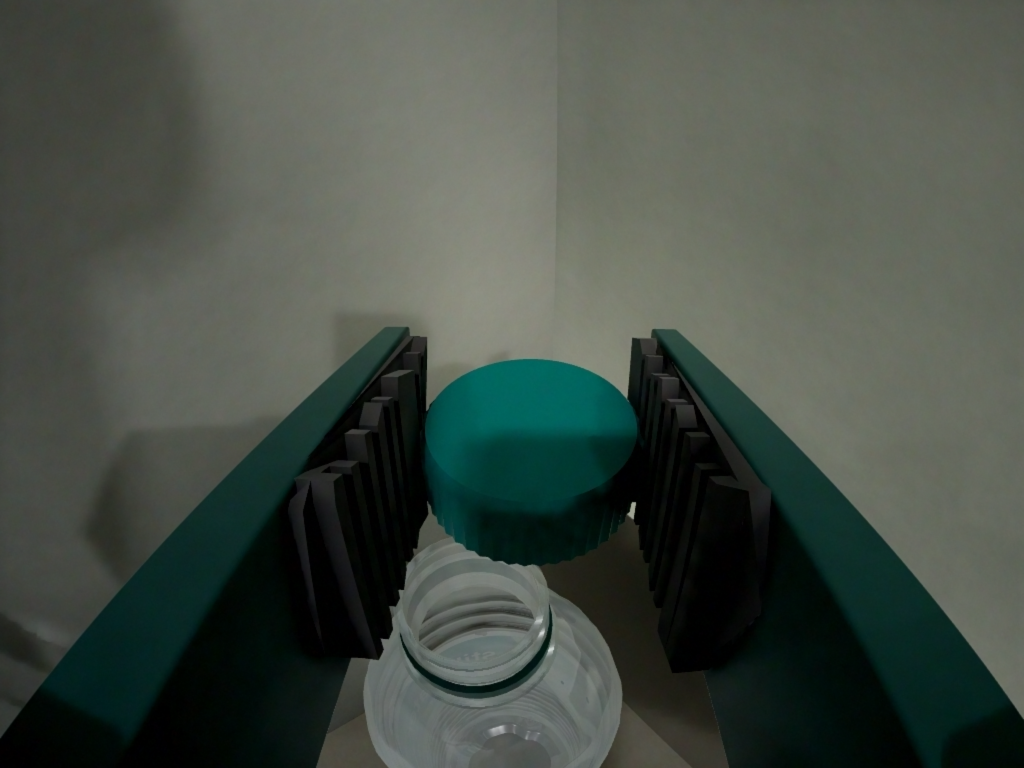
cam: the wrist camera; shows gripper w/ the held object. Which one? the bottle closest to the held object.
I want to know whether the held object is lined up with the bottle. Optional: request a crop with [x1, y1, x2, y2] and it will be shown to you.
[300, 318, 750, 768]
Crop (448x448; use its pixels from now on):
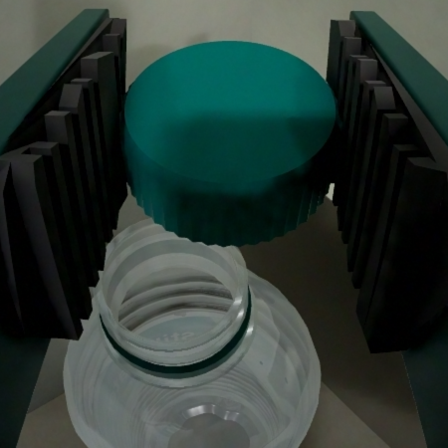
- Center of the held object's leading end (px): (229, 159)
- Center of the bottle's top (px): (169, 276)
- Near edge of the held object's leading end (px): (243, 246)
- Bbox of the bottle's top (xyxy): [92, 213, 247, 351]
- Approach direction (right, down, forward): [0.02, 0.76, 0.65]
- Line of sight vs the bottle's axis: 26.6°
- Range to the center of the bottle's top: 9.3 cm
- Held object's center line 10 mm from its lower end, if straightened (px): (229, 114)
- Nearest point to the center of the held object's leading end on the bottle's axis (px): (155, 210)
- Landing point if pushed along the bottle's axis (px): (229, 232)
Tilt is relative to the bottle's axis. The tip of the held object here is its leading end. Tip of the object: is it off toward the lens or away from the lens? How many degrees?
Toward the lens, 2.8°
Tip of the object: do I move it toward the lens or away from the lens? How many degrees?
Away from the lens, 2.8°
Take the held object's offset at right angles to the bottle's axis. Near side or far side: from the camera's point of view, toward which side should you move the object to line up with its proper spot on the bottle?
Near side
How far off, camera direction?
8 mm too far from the camera.
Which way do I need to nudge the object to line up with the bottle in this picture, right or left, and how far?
Left, 12 mm
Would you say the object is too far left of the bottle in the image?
No
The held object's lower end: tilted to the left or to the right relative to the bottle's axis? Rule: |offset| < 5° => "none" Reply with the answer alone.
none
